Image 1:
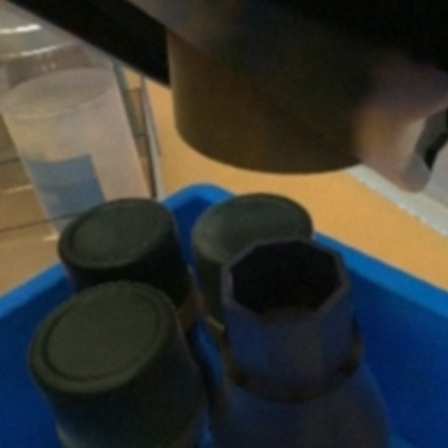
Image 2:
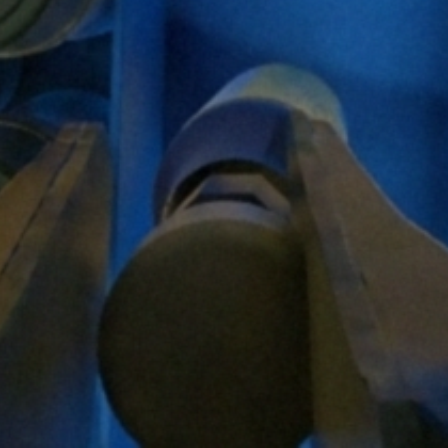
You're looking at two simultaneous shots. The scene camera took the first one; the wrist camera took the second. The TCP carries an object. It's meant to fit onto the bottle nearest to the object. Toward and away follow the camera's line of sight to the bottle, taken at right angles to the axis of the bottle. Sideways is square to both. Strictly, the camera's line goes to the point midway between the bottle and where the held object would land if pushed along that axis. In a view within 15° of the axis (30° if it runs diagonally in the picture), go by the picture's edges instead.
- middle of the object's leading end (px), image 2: (224, 311)
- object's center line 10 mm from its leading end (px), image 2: (222, 329)
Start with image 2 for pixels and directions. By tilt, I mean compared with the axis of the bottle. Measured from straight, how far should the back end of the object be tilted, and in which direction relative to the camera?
6.6°, away from the camera
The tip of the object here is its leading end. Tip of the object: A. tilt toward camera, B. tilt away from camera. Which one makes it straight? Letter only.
A
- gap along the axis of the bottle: 27.0 mm
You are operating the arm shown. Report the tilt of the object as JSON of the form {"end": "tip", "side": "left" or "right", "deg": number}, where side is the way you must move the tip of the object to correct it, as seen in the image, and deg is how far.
{"end": "tip", "side": "right", "deg": 2.6}
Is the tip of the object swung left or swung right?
It's swung left.
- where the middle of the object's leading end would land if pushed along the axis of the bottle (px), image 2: (243, 256)
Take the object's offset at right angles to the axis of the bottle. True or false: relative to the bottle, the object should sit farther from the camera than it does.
True
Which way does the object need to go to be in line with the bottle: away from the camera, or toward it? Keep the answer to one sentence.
It needs to go away from the camera.
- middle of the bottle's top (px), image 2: (226, 259)
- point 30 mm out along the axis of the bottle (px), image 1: (264, 94)
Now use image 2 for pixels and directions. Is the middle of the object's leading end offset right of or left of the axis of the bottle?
right
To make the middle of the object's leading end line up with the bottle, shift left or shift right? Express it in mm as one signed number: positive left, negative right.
2.2
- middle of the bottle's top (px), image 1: (283, 276)
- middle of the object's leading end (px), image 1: (285, 120)
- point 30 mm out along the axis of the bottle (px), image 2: (200, 322)
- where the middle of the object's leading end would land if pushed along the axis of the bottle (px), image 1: (298, 281)
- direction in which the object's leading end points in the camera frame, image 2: [-0.03, 0.13, 0.99]
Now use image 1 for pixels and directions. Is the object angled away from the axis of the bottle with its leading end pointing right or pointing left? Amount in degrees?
7.1° left
